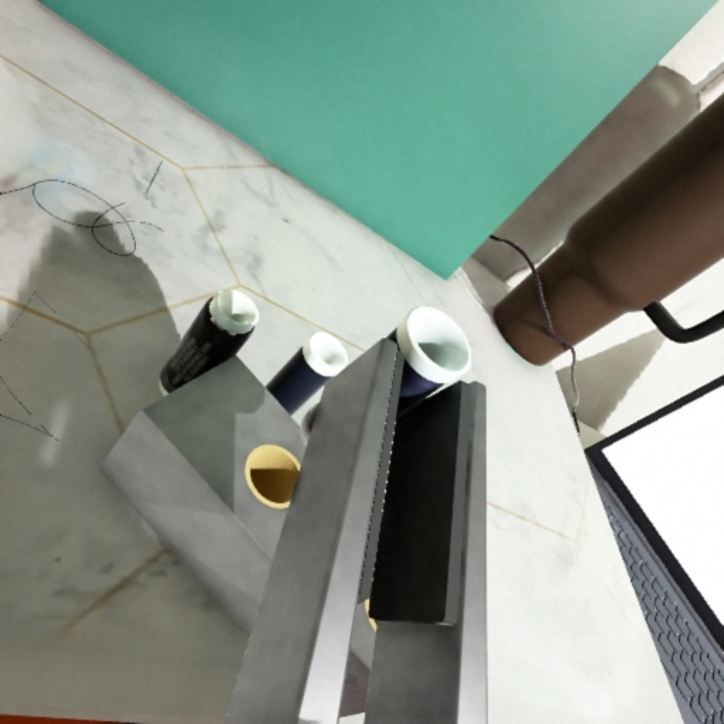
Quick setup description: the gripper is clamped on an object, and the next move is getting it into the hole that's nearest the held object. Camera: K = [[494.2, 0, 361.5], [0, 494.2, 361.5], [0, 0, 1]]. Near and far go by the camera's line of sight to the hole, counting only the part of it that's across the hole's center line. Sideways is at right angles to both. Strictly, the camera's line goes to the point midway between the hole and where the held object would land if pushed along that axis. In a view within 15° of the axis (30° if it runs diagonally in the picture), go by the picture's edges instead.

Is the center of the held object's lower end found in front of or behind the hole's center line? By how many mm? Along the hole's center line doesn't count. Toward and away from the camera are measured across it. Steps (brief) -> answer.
Leading end at [327, 434], hole at [276, 475]
Gap along the axis ≈ 29.9 mm
Pushed straight in, it lands at [279, 473]
Its miss has a component of 3.9 px away from the viewer
Scale that way ≈ 2.3 px/mm
Offset = 3.9 / 2.3 = 1.7 mm
Answer: 1.7 mm behind
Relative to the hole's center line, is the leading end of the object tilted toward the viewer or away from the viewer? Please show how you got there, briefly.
If it were straight, the object would be seen about 46° from end-on
It's seen about 37° from end-on
Its back end leans 46 - 37 = 9° toward the viewer, so its leading end points away from the viewer
Answer: Away
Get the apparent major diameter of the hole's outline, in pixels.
58
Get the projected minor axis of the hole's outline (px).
47
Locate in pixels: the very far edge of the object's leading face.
[345, 419]
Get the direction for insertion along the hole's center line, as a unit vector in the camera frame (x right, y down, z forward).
[-0.61, 0.54, 0.58]
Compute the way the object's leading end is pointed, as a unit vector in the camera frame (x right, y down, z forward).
[-0.52, 0.50, 0.70]
